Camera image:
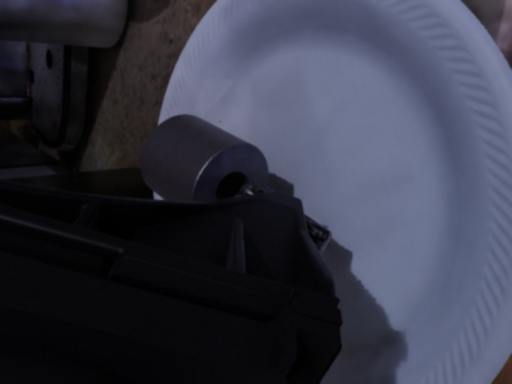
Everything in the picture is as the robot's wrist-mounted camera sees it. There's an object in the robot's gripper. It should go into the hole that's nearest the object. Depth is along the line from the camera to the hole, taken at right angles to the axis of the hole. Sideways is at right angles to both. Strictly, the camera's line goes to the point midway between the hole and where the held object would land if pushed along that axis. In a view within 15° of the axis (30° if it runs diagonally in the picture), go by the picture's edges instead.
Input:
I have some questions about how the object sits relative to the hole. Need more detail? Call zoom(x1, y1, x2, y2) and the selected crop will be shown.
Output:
zoom(190, 140, 360, 310)
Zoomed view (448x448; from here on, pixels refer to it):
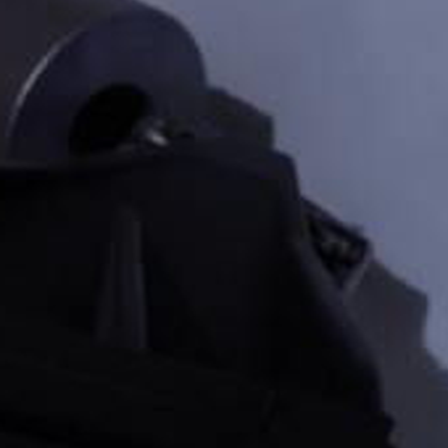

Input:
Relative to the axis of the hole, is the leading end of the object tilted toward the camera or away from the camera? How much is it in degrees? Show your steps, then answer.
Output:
If it were straight, the object would be seen about 49° from end-on
It's seen about 71° from end-on
Its tail end leans 71 - 49 = 22° away from the camera, so its leading end points toward the camera
So: 22 deg toward
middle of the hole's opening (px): (112, 131)
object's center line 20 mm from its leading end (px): (244, 219)
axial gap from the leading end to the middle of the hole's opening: 6.1 mm
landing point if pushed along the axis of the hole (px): (111, 133)
